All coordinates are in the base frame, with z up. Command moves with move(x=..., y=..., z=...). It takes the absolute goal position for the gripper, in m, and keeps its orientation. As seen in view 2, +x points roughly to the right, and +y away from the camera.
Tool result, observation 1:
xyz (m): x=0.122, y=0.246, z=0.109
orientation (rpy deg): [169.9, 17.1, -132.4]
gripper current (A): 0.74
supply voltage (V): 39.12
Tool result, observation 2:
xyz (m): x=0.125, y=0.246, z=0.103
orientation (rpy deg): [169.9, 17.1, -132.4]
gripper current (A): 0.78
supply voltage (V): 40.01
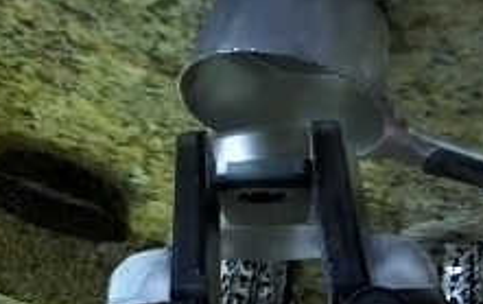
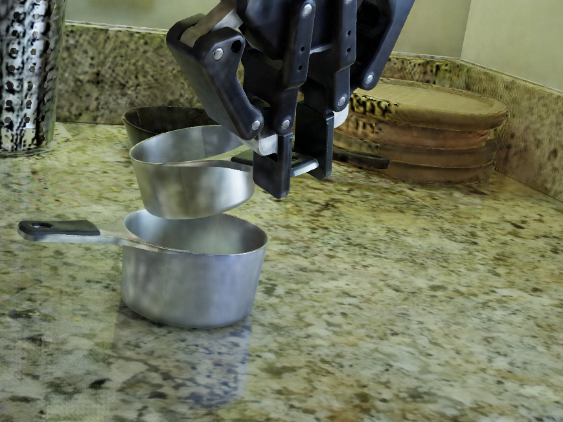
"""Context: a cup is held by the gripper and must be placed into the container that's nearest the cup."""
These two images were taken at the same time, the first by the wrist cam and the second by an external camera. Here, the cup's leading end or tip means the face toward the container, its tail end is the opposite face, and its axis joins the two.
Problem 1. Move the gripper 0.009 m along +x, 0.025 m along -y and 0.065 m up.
move(x=0.134, y=0.221, z=0.168)
